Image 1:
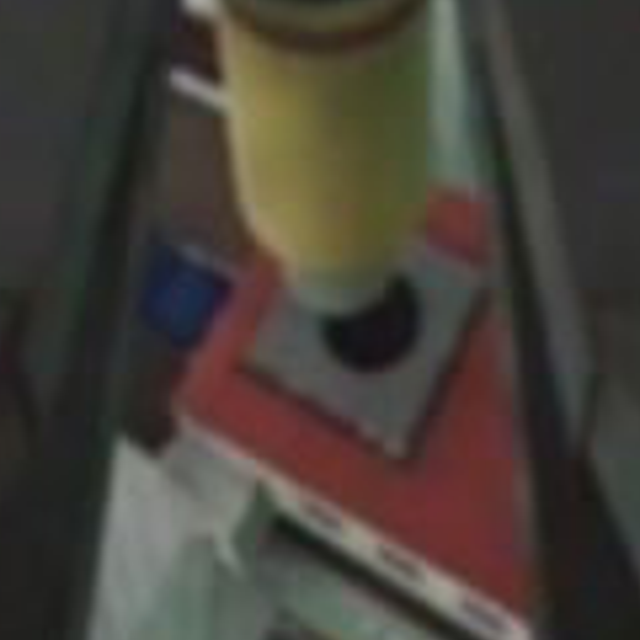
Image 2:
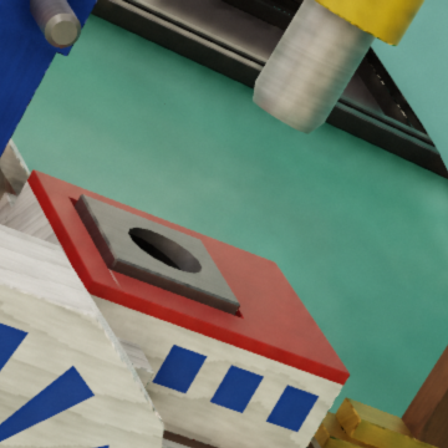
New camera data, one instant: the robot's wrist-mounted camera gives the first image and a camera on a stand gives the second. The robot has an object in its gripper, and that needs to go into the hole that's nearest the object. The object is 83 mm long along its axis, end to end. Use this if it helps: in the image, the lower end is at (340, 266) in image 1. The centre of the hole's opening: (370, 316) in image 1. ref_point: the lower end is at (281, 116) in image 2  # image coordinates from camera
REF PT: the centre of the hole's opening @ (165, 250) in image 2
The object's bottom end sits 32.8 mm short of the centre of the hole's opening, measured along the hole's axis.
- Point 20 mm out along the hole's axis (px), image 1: (351, 253)
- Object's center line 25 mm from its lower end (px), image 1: (334, 157)
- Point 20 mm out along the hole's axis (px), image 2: (218, 156)
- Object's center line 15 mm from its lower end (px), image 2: (325, 43)
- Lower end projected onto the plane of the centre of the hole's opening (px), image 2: (192, 272)
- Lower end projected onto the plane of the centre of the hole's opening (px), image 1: (374, 370)
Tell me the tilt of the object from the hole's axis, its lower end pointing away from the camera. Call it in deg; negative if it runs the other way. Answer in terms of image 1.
-1
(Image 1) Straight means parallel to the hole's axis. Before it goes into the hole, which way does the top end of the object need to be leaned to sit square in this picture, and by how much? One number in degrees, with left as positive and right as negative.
7°
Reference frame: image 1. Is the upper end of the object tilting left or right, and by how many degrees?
Right, 7 degrees
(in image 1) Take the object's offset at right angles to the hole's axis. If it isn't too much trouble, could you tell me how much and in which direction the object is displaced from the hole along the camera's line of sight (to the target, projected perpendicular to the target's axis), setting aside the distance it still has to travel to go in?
6.8 mm toward the camera
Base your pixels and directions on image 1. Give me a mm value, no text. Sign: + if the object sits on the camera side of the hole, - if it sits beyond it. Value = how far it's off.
6.8
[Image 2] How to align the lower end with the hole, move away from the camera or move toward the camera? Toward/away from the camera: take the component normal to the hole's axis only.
Away
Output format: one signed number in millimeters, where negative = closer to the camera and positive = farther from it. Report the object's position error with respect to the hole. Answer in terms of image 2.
-3.5
